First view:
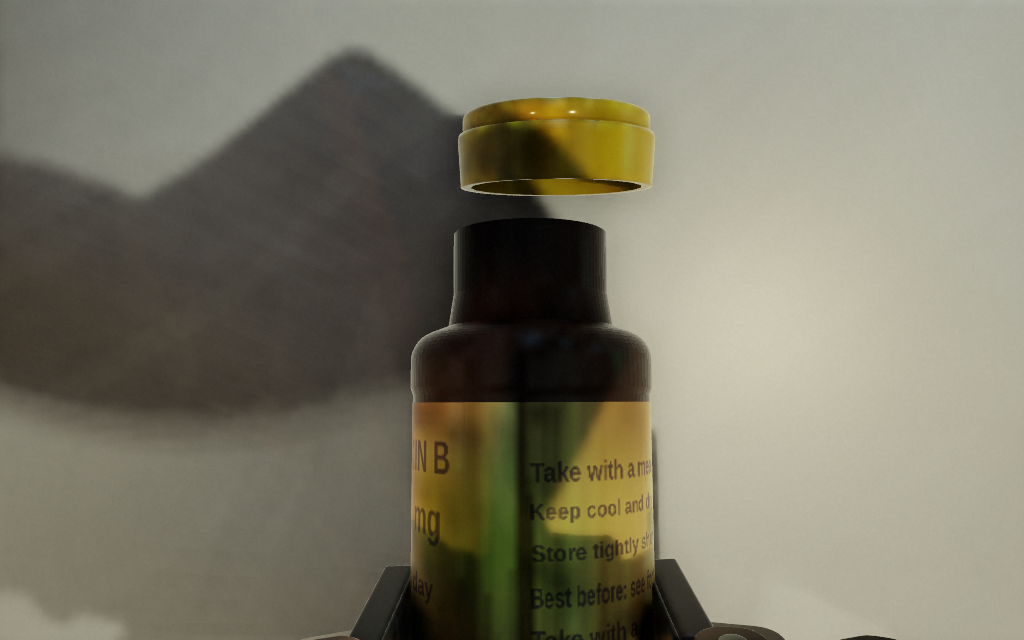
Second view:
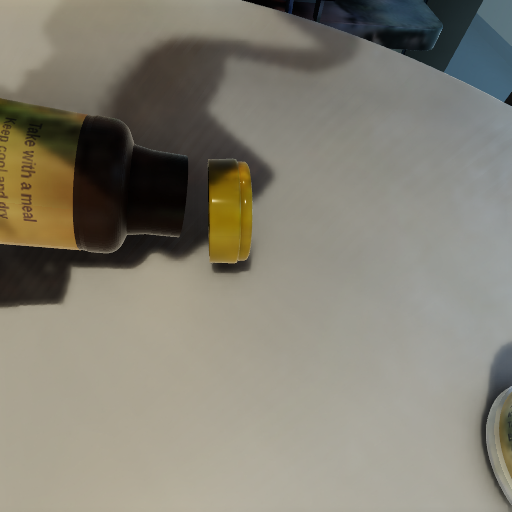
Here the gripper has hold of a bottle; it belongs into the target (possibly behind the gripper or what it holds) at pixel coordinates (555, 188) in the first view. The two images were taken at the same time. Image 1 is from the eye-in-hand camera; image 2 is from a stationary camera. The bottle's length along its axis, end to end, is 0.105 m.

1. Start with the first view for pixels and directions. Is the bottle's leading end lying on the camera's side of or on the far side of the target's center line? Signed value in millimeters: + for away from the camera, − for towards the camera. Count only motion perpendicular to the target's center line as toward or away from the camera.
-3
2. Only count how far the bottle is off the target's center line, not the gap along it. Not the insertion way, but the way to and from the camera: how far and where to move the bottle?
3 mm farther from the camera
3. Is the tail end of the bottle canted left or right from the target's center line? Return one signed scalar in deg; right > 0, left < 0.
1
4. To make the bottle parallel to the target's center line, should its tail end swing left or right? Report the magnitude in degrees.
1° left
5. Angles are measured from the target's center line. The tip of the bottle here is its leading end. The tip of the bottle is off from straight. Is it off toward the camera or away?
away
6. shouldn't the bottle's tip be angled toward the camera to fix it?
yes
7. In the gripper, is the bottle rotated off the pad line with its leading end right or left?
right
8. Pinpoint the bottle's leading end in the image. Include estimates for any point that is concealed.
(530, 236)
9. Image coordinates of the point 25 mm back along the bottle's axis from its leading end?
(530, 354)
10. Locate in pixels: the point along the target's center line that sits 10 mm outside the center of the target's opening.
(555, 235)
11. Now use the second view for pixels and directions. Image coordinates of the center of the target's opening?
(208, 211)
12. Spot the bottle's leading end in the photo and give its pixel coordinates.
(182, 197)
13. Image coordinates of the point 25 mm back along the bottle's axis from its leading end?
(115, 188)
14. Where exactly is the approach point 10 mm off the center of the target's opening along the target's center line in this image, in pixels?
(183, 211)
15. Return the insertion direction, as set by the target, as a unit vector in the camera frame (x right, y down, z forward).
[0.99, -0.02, 0.14]
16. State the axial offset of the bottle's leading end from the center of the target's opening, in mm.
10
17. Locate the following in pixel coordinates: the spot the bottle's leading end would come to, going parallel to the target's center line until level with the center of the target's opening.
(208, 197)
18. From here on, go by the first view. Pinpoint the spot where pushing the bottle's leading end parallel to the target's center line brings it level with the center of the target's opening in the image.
(529, 187)
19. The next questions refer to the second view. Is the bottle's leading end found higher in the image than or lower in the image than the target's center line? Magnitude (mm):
6 mm higher
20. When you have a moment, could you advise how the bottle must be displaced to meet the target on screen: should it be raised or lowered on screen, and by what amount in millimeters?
Lowered, 6 mm
